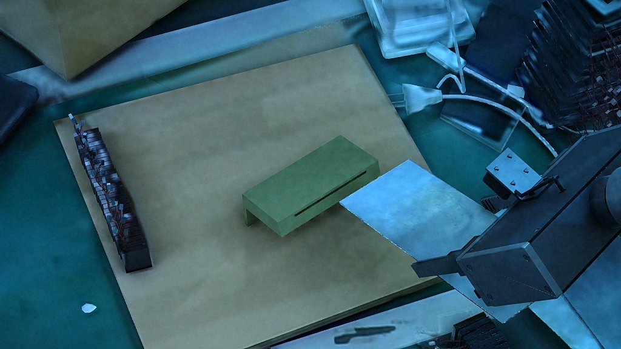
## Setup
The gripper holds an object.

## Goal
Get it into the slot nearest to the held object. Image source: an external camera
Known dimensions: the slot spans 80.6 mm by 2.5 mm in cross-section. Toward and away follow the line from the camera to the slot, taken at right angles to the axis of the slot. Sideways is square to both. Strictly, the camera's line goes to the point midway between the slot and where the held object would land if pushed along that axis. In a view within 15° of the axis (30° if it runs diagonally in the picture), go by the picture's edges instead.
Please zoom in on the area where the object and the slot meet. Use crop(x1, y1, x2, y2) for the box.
crop(170, 49, 470, 349)
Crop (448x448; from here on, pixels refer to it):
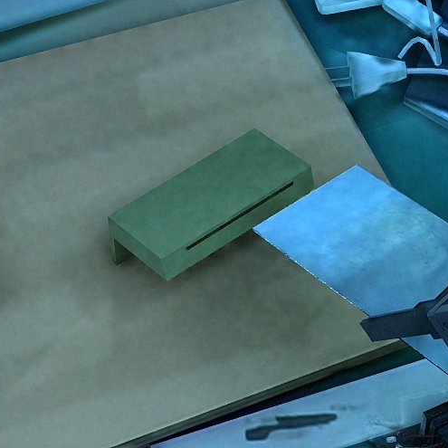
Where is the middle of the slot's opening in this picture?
x=240, y=215
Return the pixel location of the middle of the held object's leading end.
x=305, y=196
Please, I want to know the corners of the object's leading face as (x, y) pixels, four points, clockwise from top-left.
x=251, y=228, x=357, y=163, x=357, y=165, x=252, y=229
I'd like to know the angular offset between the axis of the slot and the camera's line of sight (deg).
47
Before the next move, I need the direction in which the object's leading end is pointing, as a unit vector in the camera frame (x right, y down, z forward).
[-0.58, -0.42, 0.70]
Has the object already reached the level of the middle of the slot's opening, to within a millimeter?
no
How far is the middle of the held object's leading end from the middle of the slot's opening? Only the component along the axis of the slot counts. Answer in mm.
27.3 mm
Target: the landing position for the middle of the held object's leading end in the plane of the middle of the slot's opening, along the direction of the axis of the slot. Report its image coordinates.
x=277, y=176
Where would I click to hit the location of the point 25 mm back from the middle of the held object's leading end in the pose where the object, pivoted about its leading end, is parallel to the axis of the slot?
x=332, y=215
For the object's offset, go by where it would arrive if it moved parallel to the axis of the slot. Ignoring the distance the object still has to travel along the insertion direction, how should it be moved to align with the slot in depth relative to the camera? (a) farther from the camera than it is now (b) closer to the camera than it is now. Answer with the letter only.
b
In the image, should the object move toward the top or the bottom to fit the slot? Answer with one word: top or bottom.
bottom
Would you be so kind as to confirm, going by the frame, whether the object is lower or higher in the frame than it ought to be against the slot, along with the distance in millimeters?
Higher, 31.3 mm
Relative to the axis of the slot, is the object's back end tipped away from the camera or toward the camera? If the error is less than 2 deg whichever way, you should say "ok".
ok
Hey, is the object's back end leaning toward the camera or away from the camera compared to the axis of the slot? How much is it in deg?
0 deg
